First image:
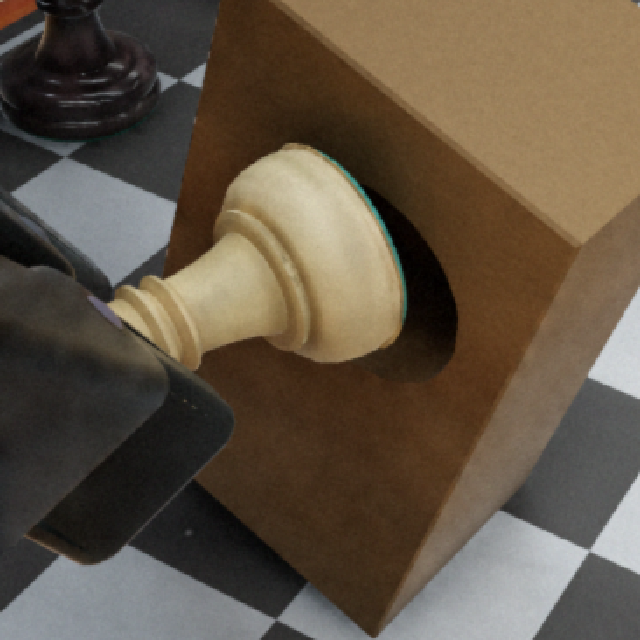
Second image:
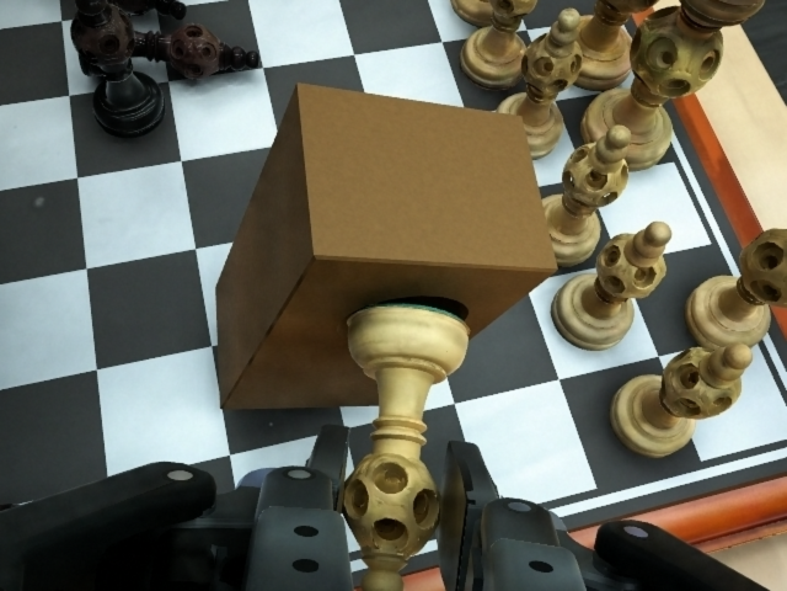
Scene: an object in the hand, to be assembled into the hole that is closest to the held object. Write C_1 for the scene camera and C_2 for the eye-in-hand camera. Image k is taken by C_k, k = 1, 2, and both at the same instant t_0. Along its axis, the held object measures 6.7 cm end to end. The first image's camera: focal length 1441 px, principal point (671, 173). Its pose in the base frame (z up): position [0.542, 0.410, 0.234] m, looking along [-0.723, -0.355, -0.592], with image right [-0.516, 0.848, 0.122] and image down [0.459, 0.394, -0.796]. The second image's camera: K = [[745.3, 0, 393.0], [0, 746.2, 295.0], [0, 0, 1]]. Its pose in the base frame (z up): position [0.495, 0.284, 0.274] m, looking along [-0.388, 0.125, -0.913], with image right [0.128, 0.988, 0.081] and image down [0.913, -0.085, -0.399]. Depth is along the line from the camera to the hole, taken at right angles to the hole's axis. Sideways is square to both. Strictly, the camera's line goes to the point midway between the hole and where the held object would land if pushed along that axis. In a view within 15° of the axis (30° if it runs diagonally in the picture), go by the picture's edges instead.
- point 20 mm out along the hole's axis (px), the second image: (414, 400)
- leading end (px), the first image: (342, 244)
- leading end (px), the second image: (408, 324)
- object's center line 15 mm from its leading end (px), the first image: (241, 294)
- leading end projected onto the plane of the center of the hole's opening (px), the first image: (361, 230)

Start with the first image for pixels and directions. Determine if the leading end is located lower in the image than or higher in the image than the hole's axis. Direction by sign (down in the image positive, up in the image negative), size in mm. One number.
-5.4

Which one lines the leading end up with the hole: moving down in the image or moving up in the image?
down
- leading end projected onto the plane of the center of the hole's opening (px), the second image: (406, 309)

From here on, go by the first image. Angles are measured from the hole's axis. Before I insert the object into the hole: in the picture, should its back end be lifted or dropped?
Dropped
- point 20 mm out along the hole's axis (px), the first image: (255, 361)

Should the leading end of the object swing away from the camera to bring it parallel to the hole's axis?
yes
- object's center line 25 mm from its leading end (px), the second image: (399, 427)
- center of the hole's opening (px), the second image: (403, 323)
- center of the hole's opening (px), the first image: (361, 280)

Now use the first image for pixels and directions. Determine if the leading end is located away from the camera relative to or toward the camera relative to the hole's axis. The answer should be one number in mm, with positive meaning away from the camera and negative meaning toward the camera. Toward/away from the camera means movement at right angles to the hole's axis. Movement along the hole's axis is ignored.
-7.0
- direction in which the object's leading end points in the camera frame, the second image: [0.09, -0.92, 0.38]
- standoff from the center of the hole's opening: 3.8 mm

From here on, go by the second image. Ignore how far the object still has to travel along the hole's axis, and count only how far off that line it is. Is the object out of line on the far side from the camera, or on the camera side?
On the camera side, 8.7 mm.

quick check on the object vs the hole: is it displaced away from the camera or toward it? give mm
toward the camera, 8.7 mm
